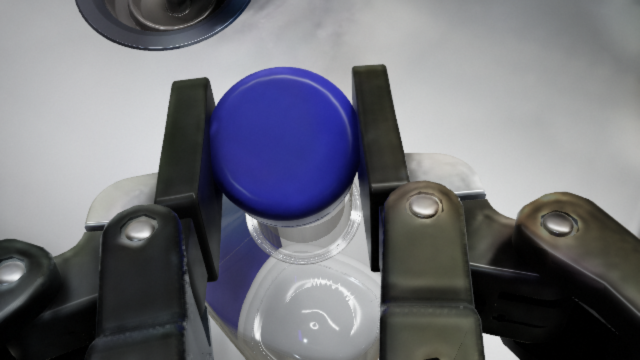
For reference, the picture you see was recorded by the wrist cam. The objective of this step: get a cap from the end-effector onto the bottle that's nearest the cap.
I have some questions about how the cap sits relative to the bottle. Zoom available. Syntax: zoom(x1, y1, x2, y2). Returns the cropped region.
zoom(130, 20, 390, 280)
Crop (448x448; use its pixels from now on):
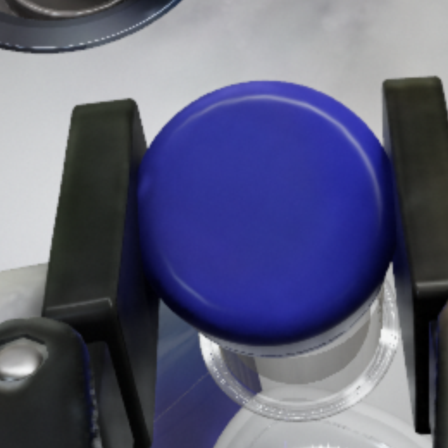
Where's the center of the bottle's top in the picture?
(291, 269)
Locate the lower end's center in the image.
(273, 241)
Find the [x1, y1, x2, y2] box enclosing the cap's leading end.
[156, 128, 390, 358]
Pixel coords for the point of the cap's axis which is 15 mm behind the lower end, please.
(267, 218)
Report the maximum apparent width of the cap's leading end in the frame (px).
234
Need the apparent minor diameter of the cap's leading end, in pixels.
228
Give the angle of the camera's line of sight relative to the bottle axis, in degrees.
23.7
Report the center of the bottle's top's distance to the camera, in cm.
15.4 cm
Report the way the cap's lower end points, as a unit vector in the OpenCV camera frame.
[0.00, 0.15, 0.99]
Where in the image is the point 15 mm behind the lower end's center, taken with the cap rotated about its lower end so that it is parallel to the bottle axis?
(263, 187)
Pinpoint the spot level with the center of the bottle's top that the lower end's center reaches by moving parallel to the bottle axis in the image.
(278, 269)
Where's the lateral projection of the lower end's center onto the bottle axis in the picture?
(287, 241)
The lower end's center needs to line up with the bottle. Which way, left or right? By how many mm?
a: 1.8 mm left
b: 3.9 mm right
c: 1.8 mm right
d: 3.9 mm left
c
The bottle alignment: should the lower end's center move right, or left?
Right
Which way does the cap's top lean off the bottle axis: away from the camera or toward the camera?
Toward
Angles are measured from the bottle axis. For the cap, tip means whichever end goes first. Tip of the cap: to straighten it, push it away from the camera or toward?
Toward
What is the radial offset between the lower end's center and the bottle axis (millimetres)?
1.8
